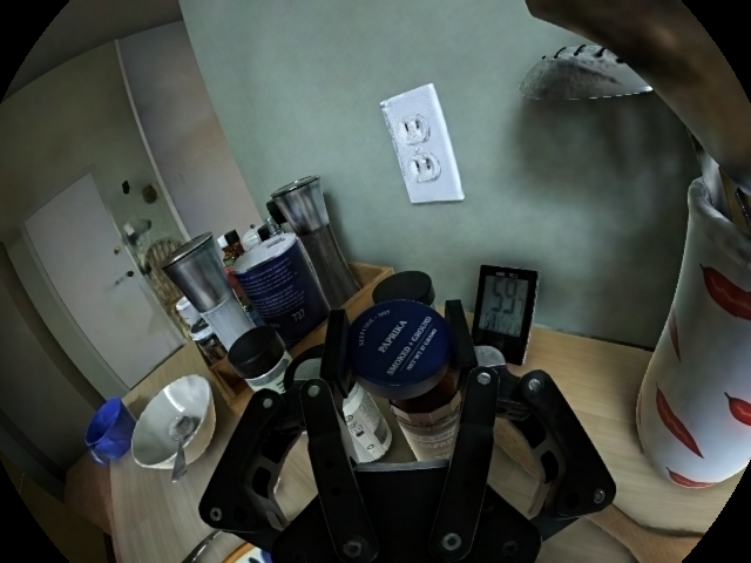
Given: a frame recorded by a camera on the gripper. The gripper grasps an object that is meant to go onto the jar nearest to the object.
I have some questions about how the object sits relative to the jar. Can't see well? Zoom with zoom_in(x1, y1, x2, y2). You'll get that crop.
zoom_in(320, 220, 520, 420)
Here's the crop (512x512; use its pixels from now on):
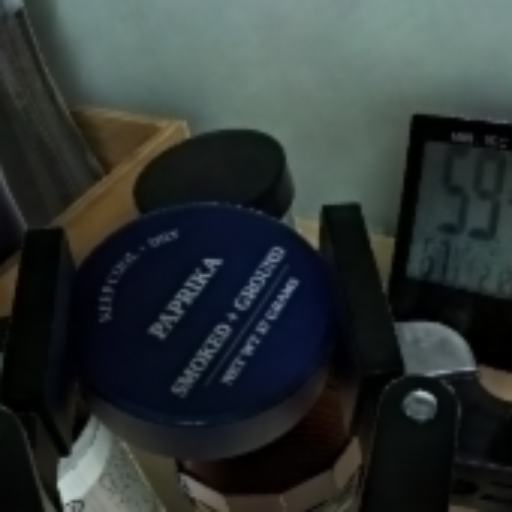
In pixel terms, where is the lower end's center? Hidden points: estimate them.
[201, 342]
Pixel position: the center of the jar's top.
[263, 409]
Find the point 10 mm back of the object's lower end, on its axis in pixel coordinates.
[198, 312]
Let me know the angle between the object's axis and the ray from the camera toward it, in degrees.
33°
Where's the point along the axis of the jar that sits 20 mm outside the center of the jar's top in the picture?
[242, 347]
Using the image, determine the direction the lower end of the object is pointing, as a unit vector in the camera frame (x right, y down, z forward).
[0.12, 0.74, 0.66]
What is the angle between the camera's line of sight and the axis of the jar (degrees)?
40°
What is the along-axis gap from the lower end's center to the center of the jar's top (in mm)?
24.3 mm
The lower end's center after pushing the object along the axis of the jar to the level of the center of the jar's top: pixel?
[231, 417]
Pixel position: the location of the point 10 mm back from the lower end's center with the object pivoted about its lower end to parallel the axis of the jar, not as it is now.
[187, 305]
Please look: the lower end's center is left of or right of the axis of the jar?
Left
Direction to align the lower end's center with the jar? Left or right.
Right
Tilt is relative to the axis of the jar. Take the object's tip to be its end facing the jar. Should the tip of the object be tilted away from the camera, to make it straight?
No
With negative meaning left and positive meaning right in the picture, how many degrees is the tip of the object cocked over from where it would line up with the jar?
-9°
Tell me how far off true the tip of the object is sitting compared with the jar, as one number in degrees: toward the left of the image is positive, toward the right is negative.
9°
